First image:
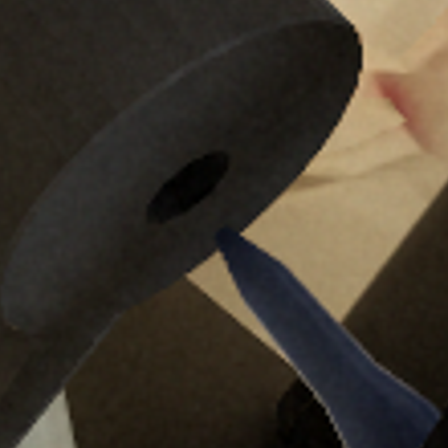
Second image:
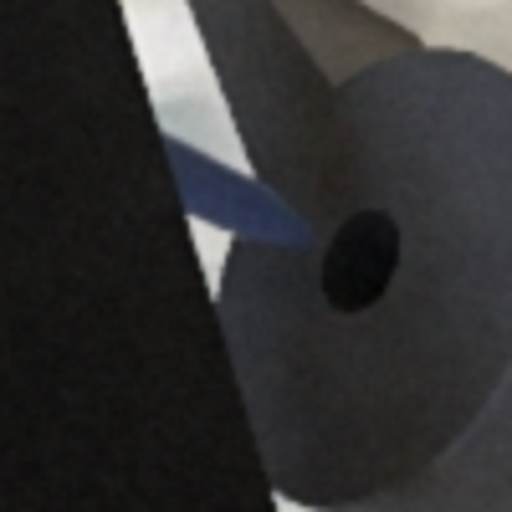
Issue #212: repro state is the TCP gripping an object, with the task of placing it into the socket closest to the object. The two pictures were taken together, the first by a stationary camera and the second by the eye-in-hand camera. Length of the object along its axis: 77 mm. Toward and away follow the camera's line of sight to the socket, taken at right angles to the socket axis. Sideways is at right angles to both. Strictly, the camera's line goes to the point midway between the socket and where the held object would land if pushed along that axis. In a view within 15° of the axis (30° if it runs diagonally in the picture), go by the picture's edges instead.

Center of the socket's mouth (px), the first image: [188, 188]
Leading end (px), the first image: [220, 231]
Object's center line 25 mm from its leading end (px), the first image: [376, 415]
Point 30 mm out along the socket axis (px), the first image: [370, 406]
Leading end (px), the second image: [308, 238]
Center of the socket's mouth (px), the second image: [360, 259]
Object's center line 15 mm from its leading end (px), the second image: [192, 182]
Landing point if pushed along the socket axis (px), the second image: [349, 259]
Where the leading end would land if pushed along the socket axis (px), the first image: [189, 193]
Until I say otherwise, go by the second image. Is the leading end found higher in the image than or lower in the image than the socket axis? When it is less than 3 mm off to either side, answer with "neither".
neither
